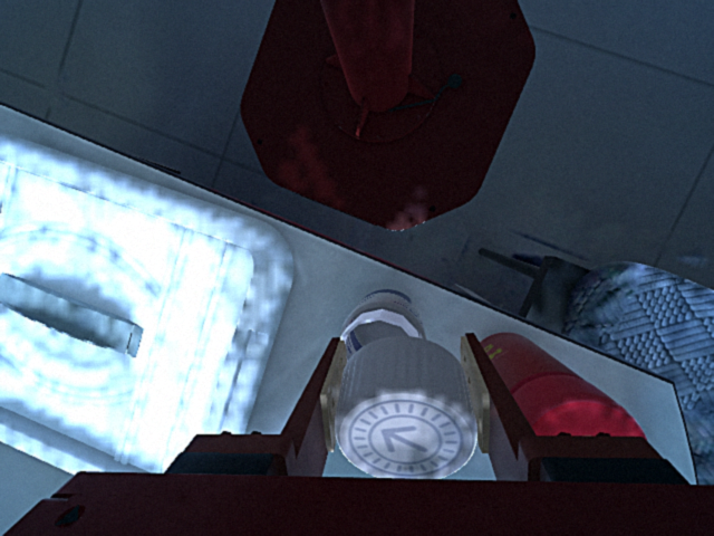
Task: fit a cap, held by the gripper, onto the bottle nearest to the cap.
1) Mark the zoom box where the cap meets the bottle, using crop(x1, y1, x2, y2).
crop(300, 250, 520, 470)
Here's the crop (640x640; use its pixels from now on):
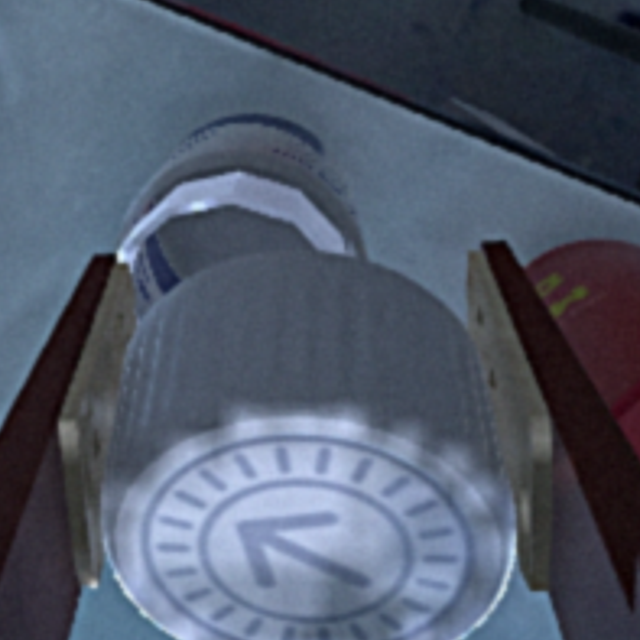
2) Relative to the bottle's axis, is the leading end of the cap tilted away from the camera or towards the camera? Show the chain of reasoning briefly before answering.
If it were straight, the cap would be seen about 22° from end-on
It's seen about 45° from end-on
Its rear end leans 45 - 22 = 23° away from the camera, so its leading end points towards the camera
So: Towards
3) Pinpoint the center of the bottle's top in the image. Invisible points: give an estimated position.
(228, 325)
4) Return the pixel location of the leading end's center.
(300, 392)
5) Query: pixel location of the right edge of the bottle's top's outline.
(359, 344)
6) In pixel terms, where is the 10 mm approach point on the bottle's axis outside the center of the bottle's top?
(223, 347)
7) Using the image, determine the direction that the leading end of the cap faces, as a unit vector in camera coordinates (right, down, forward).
[0.10, -0.45, 0.89]
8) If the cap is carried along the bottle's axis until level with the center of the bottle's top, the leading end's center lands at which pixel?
(300, 332)
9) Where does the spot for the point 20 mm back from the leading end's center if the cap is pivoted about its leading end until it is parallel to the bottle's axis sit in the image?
(300, 462)
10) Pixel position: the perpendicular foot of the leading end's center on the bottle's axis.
(215, 383)
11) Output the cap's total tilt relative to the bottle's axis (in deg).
24°
